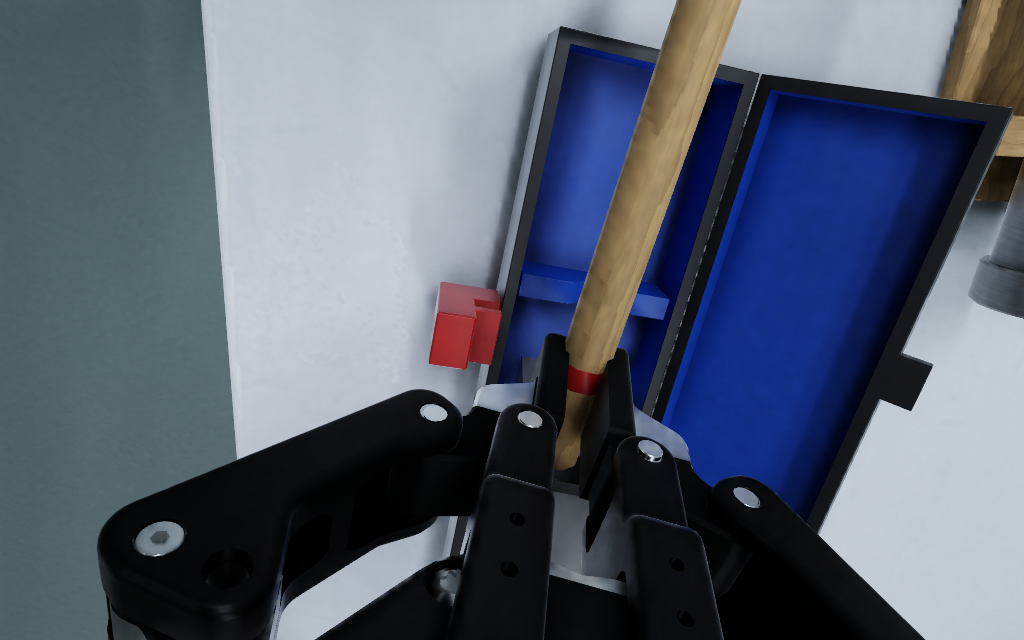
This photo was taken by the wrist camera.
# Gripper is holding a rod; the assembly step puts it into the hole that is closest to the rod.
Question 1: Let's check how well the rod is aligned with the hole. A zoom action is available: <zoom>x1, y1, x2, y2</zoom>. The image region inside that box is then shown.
<zoom>430, 330, 640, 540</zoom>
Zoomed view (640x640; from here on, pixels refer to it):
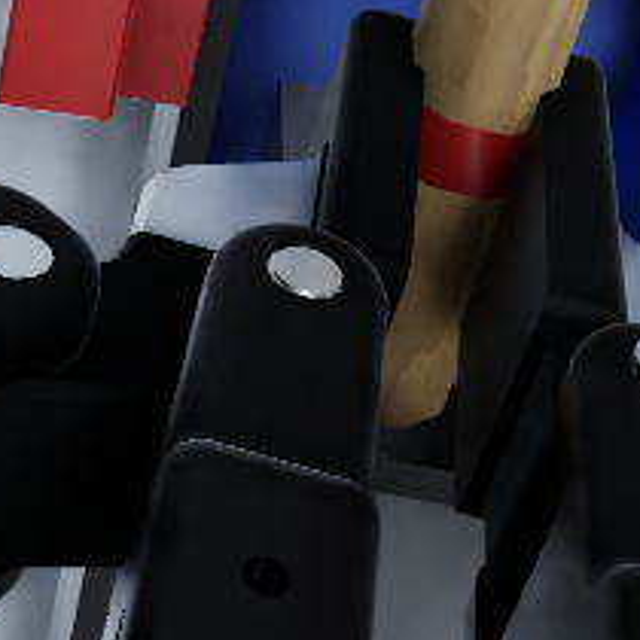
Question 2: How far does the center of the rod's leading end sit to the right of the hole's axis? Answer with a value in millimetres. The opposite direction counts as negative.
-5.1
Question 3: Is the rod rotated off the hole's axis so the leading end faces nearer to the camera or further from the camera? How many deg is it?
1 deg nearer
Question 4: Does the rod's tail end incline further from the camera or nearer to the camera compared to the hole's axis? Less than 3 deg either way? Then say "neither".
neither
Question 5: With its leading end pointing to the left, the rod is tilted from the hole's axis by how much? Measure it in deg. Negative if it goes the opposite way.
3
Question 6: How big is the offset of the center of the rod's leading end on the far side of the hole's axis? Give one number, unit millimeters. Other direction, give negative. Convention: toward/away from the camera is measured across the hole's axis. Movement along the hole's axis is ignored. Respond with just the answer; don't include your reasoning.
0.1
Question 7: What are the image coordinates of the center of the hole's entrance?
(423, 419)
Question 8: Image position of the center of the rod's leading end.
(371, 389)
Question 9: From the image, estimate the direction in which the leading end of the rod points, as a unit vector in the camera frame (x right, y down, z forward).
[-0.27, 0.91, 0.32]
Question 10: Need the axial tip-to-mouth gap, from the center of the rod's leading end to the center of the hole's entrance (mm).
1.2
